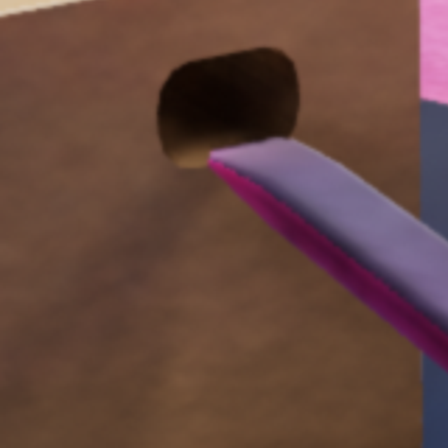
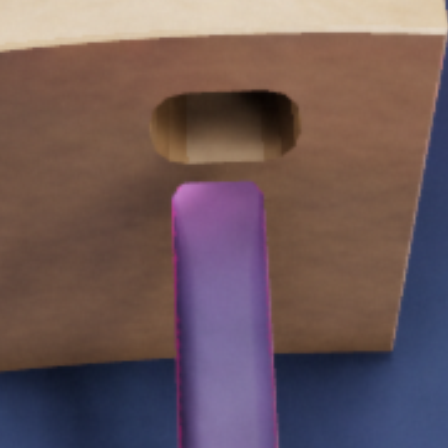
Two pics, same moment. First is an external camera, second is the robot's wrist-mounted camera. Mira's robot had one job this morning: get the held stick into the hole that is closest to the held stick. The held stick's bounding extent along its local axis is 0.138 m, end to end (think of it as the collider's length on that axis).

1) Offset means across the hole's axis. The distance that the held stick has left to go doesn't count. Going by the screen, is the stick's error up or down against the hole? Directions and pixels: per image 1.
The error is down on the screen.
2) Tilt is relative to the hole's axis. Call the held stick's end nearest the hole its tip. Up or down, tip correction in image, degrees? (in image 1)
Down 1.8°
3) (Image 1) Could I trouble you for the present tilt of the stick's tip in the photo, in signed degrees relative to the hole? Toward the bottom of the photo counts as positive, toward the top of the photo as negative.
-1.8°
